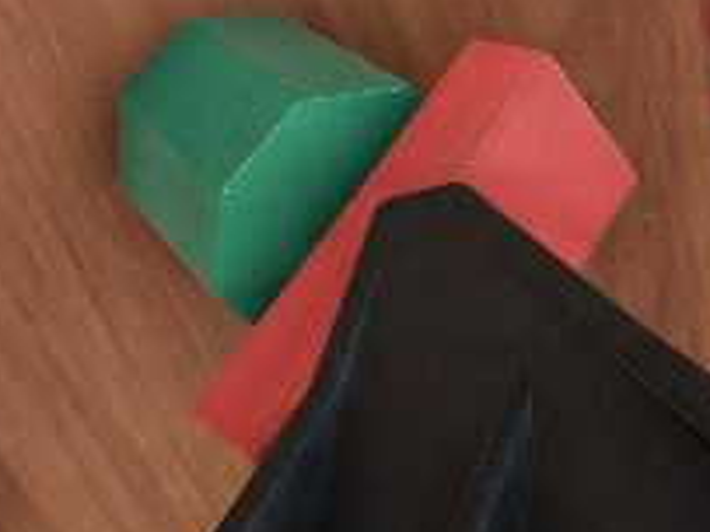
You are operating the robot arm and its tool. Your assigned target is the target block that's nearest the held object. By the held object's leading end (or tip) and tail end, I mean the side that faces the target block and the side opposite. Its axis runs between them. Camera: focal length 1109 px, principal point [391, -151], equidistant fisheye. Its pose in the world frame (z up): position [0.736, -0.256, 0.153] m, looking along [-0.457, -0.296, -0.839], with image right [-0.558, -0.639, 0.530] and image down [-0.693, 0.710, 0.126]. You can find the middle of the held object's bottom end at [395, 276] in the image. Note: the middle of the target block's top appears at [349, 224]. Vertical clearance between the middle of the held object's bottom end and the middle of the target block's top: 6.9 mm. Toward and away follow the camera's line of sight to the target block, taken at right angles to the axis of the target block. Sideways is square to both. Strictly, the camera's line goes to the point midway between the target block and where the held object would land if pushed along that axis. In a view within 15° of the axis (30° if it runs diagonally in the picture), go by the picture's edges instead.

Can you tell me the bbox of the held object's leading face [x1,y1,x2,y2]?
[184, 34, 565, 500]

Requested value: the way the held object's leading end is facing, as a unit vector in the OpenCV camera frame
[-0.62, -0.01, 0.78]

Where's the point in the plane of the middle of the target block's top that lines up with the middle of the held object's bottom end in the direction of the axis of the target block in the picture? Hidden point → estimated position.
[368, 254]

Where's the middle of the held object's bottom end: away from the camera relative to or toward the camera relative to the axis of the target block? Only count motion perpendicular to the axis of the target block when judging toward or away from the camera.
away

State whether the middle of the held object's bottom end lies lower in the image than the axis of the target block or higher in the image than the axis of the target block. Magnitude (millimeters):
lower, 1.6 mm

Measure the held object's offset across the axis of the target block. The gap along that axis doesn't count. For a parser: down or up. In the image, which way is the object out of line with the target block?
down

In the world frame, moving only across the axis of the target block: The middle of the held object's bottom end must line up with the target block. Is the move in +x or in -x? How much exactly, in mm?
+x, 6.0 mm

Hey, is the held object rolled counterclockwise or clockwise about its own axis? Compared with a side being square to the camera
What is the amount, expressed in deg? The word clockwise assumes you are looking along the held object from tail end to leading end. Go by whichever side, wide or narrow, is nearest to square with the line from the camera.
clockwise, 12.8 degrees

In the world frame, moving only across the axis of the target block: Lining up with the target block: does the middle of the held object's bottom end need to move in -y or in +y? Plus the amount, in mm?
-y, 1.5 mm

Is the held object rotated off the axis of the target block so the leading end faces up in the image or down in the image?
down

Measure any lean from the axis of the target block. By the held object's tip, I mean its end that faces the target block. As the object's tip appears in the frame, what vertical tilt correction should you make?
Tip tilted up

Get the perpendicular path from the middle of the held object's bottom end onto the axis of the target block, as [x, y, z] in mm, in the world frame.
[6.0, -1.5, 0.0]

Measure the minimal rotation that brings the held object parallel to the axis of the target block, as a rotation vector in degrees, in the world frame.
[-9, 0, 0]

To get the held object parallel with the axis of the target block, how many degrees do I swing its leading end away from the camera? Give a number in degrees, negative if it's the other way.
0.3
